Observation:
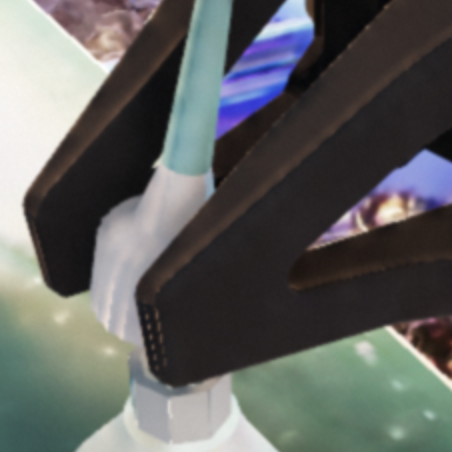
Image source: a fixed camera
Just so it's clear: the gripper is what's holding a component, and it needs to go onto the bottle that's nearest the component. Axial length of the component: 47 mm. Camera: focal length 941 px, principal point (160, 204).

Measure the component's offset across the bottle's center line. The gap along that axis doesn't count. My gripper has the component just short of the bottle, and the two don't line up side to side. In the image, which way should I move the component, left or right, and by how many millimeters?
Right, 2 mm

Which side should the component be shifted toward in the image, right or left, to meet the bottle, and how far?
Right, 2 mm

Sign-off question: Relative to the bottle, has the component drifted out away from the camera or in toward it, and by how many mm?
In toward the camera, 2 mm

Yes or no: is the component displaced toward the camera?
Yes

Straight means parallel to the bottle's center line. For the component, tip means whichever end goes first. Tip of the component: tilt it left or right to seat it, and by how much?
Right by 10°

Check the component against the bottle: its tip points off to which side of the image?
Left

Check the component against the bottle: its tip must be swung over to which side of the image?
Right
